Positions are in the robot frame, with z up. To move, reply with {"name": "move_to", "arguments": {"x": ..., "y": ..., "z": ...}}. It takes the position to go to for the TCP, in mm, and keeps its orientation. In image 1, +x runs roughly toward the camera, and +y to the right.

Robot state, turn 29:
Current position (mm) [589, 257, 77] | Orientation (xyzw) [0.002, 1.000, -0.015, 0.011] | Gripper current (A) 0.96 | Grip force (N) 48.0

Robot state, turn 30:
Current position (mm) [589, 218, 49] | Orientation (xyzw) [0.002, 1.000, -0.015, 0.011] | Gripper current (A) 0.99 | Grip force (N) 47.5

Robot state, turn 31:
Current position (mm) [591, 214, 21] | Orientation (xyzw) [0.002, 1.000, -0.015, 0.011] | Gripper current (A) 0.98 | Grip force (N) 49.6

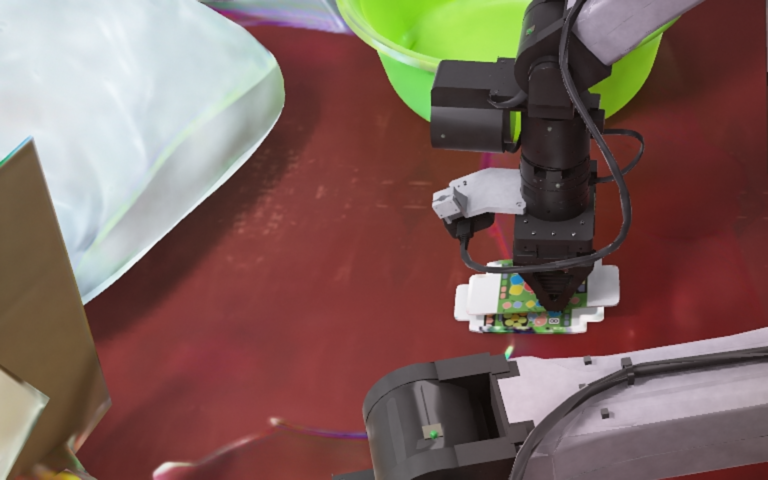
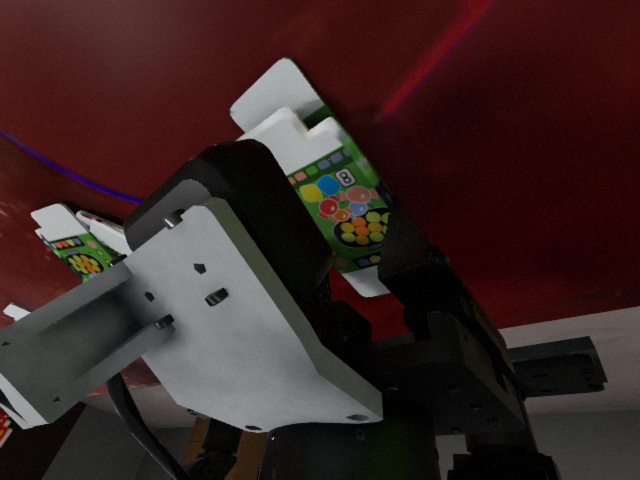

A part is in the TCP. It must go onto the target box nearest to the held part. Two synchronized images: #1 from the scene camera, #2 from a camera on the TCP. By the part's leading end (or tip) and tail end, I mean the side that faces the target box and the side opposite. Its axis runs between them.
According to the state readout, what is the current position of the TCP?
[591, 214, 21]

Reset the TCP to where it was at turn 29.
{"name": "move_to", "arguments": {"x": 589, "y": 257, "z": 77}}

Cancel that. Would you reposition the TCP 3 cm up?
{"name": "move_to", "arguments": {"x": 591, "y": 214, "z": 51}}
